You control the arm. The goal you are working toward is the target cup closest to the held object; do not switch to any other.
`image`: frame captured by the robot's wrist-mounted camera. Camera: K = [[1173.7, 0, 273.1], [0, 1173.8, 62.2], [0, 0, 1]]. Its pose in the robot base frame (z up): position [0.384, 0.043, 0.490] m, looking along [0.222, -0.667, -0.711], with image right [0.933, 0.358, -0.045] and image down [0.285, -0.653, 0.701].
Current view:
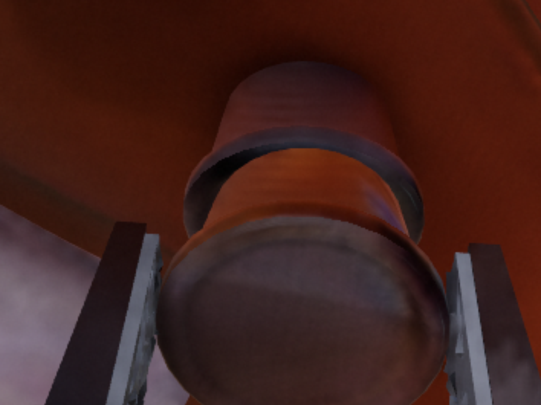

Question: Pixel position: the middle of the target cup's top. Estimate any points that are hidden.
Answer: (302, 227)
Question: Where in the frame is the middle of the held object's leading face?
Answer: (306, 223)
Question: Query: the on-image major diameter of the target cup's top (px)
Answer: 242 px
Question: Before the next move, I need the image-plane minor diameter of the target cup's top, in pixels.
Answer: 149 px
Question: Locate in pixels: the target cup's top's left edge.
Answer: (181, 222)
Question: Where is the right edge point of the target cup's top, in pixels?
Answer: (425, 231)
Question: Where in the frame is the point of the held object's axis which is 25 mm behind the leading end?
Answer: (301, 334)
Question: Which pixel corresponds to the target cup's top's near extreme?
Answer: (305, 146)
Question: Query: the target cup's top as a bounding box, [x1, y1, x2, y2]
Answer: [182, 147, 424, 296]
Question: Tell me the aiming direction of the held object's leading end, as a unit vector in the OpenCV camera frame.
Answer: [0.05, -0.50, 0.86]
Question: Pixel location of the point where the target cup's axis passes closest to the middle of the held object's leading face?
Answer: (301, 266)
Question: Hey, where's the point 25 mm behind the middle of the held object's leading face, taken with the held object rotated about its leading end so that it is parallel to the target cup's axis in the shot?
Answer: (302, 363)
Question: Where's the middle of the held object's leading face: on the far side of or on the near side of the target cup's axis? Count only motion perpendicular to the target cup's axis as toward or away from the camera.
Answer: Near side
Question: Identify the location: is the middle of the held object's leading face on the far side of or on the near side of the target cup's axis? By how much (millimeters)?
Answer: Near side, 11.6 mm
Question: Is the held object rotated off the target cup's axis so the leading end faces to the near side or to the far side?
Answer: Far side
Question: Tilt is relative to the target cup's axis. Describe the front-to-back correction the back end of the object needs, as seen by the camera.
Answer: Leaning away from the camera
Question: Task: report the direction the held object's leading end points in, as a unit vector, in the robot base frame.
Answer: [0.10, -0.23, -0.97]
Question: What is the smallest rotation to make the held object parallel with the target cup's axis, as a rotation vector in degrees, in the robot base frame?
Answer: [13, 6, 0]
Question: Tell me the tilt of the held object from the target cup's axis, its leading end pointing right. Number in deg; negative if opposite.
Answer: 1
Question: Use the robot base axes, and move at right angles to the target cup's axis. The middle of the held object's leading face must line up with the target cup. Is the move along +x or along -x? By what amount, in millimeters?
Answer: +x, 3.6 mm
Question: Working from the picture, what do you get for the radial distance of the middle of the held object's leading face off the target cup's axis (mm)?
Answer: 11.6 mm
